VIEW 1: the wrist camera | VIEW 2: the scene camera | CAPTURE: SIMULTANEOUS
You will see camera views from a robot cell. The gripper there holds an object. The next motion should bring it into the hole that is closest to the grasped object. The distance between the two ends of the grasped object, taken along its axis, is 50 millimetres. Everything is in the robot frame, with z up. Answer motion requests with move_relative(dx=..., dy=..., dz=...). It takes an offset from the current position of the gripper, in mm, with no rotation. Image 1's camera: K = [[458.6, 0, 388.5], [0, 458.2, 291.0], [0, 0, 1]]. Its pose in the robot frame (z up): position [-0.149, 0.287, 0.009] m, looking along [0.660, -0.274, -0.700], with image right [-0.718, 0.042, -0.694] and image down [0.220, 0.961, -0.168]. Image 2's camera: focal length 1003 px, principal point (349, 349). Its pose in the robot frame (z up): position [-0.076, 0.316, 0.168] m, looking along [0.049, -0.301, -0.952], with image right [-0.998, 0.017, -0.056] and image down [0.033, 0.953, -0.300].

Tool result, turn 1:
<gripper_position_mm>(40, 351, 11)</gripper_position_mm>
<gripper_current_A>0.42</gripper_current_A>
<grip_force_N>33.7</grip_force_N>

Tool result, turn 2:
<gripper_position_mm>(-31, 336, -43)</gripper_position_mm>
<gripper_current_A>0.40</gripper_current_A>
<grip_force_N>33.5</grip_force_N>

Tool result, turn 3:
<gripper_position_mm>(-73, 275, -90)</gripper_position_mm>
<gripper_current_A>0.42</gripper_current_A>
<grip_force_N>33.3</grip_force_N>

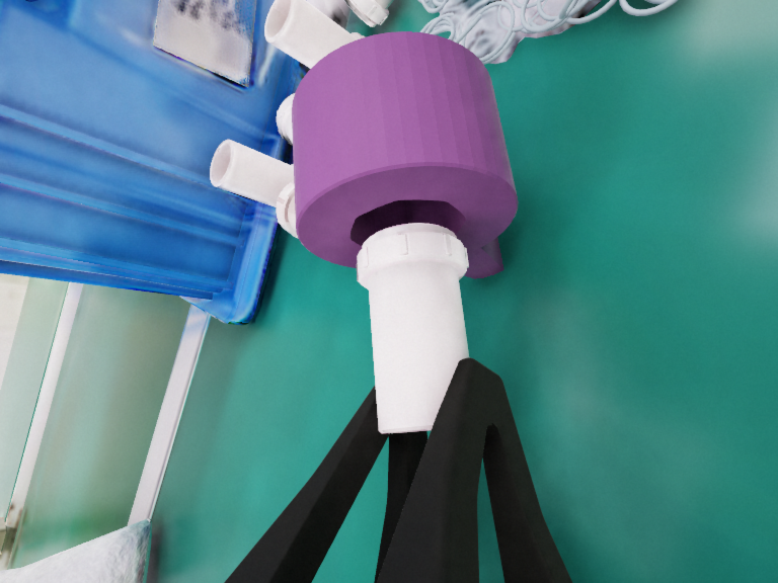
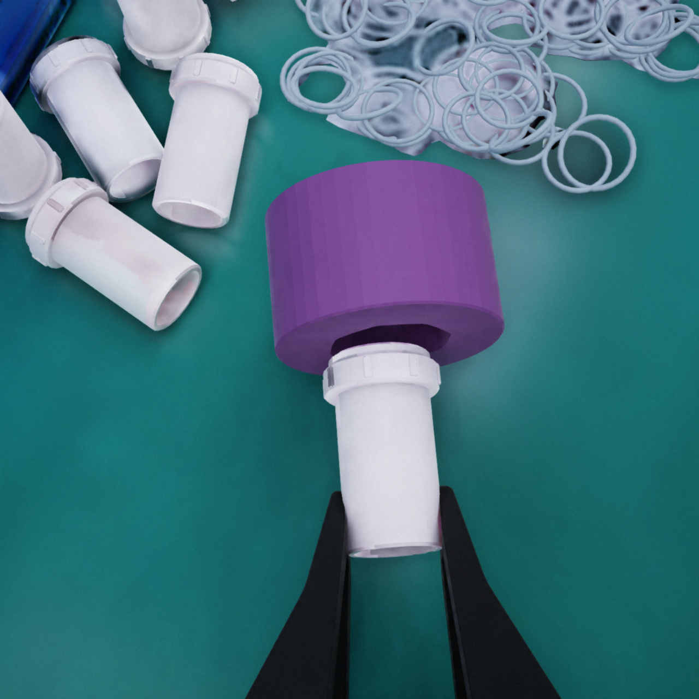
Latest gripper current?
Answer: 0.42 A

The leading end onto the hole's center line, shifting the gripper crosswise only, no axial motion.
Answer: move_relative(dx=-3, dy=0, dz=4)
